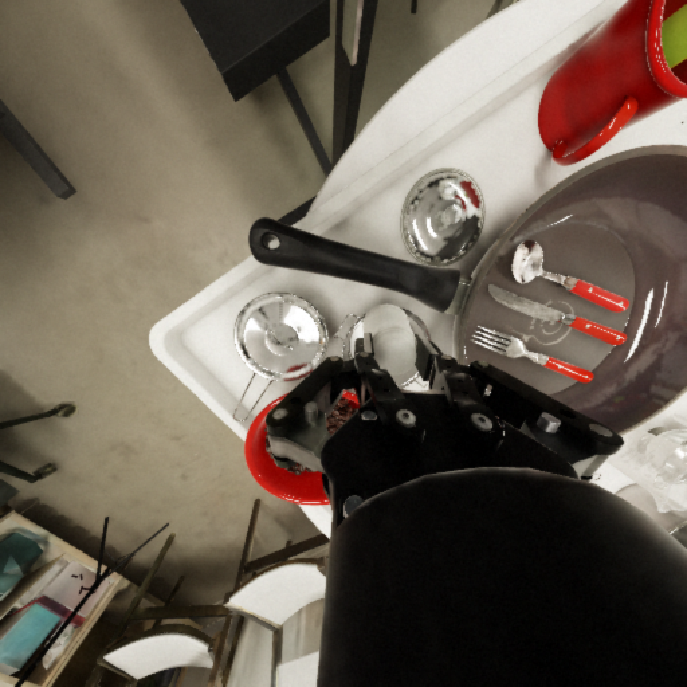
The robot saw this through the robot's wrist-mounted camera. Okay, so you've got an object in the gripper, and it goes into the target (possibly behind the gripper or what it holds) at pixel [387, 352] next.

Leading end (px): [385, 325]
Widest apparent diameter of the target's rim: 89 px
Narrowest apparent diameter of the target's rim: 80 px
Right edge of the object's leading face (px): [408, 326]
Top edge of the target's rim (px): [390, 308]
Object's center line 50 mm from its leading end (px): [392, 348]
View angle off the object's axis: 21.9 deg
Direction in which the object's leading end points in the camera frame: [0.07, -0.43, 0.90]
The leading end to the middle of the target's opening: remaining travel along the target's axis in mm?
Unclear from this far: roughly 0 to 16 mm. A closer look would settle it.
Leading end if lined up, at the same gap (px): [389, 354]
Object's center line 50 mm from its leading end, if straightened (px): [402, 338]
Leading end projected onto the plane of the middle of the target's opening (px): [383, 324]
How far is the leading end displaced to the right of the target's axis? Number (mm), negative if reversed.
-6.7
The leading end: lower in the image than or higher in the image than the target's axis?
Higher
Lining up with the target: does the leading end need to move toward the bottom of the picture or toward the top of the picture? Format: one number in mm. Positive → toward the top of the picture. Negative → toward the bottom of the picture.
-31.1
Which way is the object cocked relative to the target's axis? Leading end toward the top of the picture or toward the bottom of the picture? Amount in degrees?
Up, 9.7 deg
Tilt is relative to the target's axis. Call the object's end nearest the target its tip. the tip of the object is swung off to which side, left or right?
right
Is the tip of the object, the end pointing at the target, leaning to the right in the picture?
Yes
